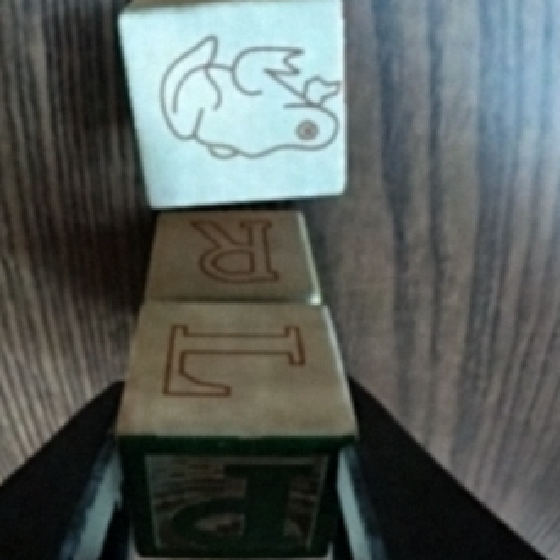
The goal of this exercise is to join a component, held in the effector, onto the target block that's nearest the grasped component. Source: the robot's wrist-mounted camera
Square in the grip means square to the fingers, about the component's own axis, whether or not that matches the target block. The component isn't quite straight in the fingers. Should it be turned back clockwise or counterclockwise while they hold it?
It should be turned back counterclockwise, 1.7 degrees.
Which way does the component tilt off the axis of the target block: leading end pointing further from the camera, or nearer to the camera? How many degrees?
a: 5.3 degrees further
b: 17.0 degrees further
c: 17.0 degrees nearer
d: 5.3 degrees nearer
a
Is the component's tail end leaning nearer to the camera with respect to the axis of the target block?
yes
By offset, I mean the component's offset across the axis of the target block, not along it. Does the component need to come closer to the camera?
No.
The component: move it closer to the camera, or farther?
Farther
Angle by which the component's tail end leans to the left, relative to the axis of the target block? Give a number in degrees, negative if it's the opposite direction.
0.0
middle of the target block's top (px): (232, 364)
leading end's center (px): (233, 370)
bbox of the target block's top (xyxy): [141, 298, 322, 416]
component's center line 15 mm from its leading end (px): (234, 433)
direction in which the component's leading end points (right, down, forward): [0.00, -0.45, 0.89]
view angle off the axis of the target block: 45.2 degrees
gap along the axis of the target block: 3.2 mm
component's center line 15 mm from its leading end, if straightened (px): (234, 438)
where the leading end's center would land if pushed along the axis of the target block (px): (233, 357)
